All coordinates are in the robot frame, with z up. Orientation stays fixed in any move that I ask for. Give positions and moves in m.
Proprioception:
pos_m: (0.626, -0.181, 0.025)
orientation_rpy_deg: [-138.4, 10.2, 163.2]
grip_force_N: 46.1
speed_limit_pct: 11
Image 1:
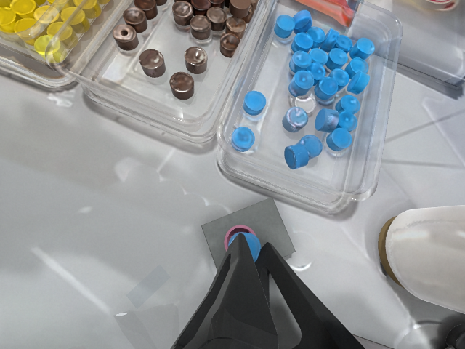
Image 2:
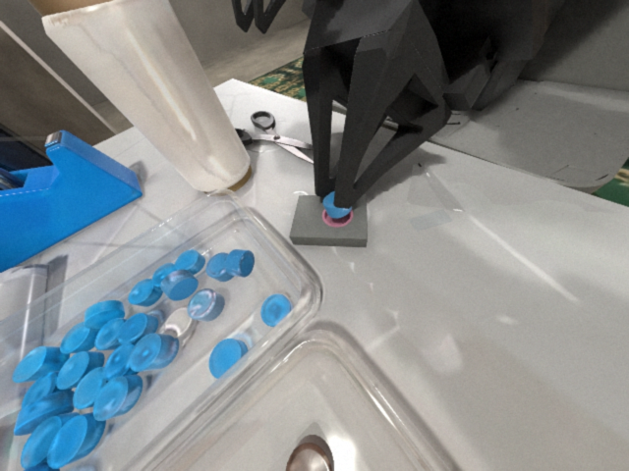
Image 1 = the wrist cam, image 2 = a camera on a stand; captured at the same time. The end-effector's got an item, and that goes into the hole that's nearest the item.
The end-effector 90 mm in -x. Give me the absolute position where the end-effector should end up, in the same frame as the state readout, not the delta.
(0.536, -0.181, 0.025)
